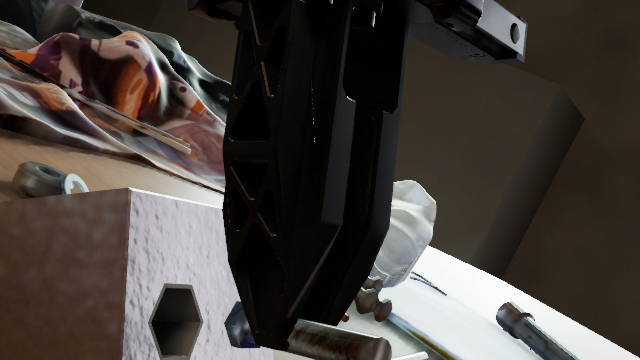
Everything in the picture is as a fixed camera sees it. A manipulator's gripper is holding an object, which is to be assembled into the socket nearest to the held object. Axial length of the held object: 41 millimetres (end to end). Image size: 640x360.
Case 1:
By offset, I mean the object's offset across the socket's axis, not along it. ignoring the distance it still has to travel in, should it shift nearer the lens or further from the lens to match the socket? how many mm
nearer the lens, 8.3 mm

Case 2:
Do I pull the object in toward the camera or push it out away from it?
Pull it in toward the camera, 8.3 mm.

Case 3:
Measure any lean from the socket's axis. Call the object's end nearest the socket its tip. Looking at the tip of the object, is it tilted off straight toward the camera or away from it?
Away

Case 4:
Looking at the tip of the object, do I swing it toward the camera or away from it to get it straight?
Toward

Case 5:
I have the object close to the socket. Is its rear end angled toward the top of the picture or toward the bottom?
Bottom

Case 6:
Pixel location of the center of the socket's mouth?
(177, 322)

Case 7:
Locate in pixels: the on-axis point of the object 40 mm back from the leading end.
(377, 355)

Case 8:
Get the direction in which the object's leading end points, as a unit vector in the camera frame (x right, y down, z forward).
[-0.73, -0.02, 0.68]

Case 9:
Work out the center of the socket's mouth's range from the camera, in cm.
17.2 cm

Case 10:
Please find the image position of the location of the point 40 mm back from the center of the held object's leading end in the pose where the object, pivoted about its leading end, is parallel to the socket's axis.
(401, 325)

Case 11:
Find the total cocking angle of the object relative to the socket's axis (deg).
15°
